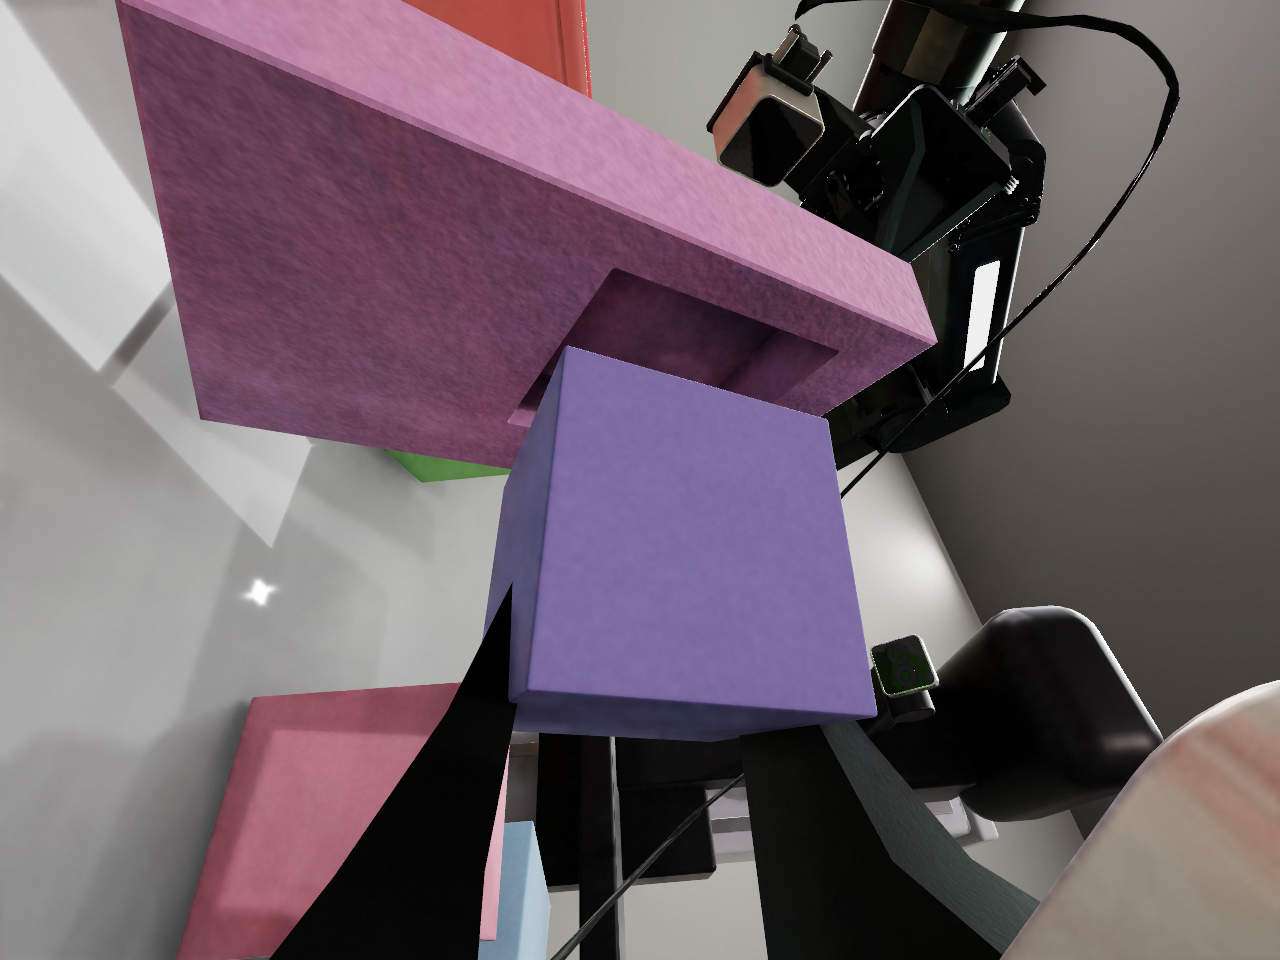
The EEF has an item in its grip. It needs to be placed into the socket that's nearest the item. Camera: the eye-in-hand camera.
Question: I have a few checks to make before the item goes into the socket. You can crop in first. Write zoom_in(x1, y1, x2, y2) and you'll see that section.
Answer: zoom_in(310, 180, 1040, 910)
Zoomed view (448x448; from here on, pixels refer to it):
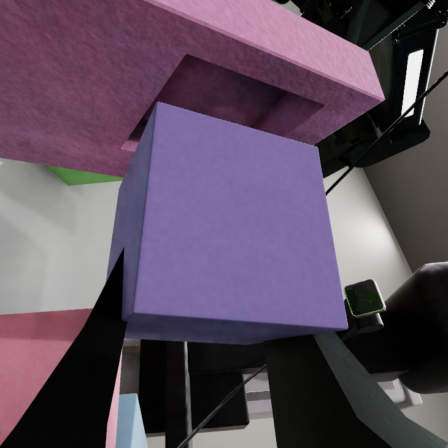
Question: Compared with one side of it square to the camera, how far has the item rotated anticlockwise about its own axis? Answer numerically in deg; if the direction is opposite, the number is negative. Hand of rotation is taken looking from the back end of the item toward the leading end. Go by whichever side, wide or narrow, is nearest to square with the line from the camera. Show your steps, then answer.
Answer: Across its leading end, its midline runs from (134, 152) to (275, 184)
Square to the camera, that would run from (133, 169) to (286, 170)
So it's rolled about 23° clockwise
Final answer: -23
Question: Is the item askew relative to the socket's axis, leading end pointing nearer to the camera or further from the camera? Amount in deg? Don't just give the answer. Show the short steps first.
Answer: If it were straight, the item would be seen about 64° from end-on
It's seen about 59° from end-on
Its back end leans 64 - 59 = 5° nearer to the camera, so its leading end points further from the camera
Final answer: 5° further
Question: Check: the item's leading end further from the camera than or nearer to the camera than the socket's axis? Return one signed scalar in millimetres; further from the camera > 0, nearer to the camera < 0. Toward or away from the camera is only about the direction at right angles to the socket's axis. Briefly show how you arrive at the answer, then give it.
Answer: Leading end at (209, 169), socket at (218, 128)
Gap along the axis ≈ 21.4 mm
Pushed straight in, it lands at (205, 123)
Its miss has a component of 6.3 px nearer to the camera
Scale that way ≈ 1.31 px/mm
Offset = 6.3 / 1.31 = 4.8 mm
Final answer: -4.8
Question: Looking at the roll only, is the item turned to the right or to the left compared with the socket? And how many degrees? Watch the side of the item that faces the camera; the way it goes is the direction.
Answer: 8° left
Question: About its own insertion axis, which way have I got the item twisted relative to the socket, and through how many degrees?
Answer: Counterclockwise, through 8 degrees.
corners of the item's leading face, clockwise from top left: (156, 100), (322, 146), (241, 211), (118, 187)
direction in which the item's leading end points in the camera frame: [0.02, -0.87, 0.48]
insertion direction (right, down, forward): [-0.07, -0.91, 0.41]
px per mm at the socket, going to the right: 2.3
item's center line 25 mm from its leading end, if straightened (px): (215, 231)
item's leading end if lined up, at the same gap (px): (223, 173)
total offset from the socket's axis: 6.9 mm
